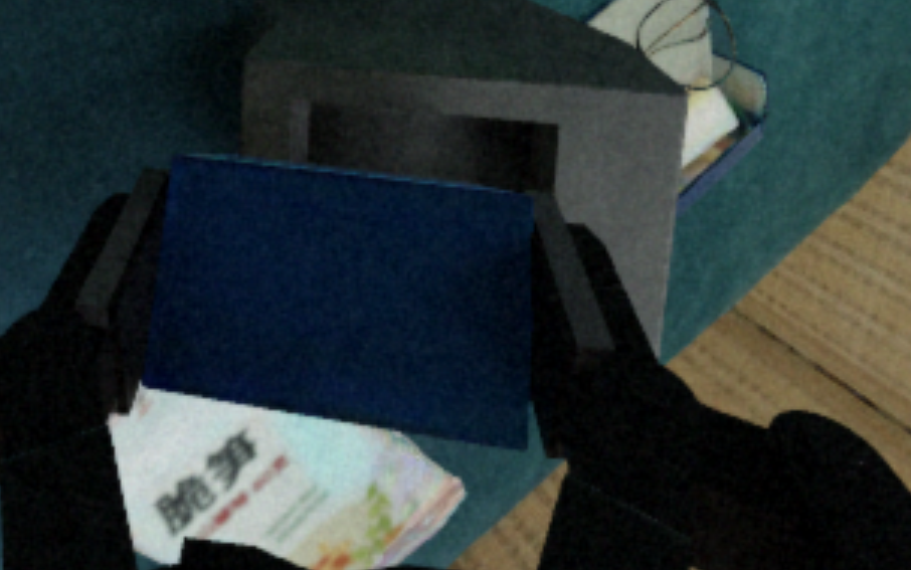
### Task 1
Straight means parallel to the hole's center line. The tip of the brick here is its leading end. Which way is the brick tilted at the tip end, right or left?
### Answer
Left
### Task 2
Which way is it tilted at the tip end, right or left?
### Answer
left
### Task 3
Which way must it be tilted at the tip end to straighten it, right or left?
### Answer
right
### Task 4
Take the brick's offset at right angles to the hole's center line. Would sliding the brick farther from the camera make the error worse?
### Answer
Yes
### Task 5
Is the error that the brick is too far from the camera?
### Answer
Yes
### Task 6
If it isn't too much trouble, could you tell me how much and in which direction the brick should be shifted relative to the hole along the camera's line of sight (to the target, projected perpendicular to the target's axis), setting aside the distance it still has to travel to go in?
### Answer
12 mm toward the camera
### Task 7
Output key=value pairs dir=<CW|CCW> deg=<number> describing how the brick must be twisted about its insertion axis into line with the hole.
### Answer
dir=CCW deg=2
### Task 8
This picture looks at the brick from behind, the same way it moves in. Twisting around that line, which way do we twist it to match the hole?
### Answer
Counterclockwise.
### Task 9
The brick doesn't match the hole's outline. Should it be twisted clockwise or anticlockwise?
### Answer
anticlockwise
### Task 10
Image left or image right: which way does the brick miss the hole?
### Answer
Image left
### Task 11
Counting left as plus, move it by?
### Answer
-18 mm
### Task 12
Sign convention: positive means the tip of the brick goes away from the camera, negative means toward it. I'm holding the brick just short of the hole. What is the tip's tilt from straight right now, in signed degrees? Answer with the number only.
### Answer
23
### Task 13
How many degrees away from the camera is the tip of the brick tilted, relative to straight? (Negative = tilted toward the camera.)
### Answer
23°
